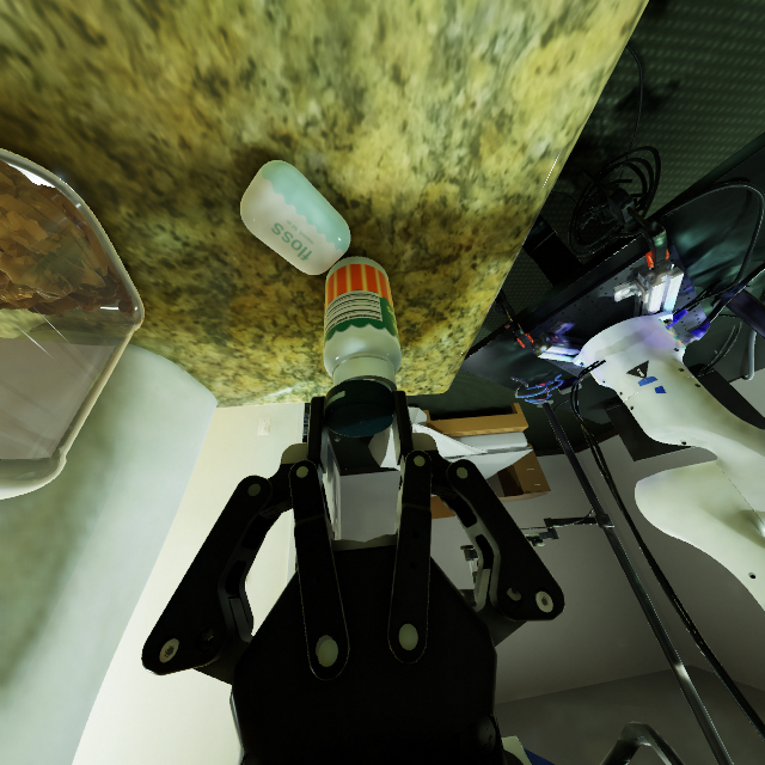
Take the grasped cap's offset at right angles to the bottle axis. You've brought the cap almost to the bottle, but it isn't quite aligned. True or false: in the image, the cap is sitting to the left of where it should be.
True
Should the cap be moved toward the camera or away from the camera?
toward the camera
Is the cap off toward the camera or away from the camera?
away from the camera
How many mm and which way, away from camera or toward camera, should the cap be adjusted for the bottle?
2.2 mm toward the camera.
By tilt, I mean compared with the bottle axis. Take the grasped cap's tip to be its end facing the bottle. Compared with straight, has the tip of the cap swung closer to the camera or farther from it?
farther
